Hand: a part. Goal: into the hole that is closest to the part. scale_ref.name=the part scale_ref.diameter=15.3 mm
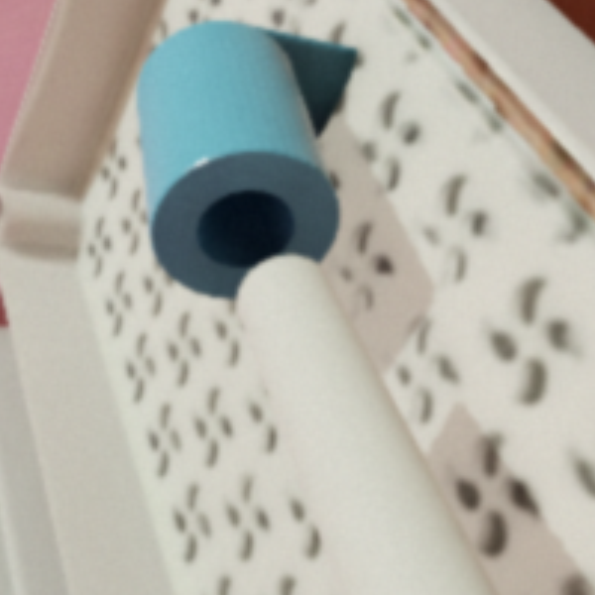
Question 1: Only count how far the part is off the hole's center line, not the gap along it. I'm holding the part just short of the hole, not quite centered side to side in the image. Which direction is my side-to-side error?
Rightward.

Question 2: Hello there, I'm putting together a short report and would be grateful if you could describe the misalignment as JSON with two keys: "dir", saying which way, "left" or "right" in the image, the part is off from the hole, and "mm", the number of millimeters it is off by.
{"dir": "right", "mm": 3.7}

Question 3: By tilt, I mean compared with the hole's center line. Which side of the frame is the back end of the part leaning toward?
Right

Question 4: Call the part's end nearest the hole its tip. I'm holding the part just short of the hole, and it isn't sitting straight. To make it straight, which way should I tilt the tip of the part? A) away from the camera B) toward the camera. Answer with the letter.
B

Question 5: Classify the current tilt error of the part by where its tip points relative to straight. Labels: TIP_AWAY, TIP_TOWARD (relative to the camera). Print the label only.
TIP_AWAY
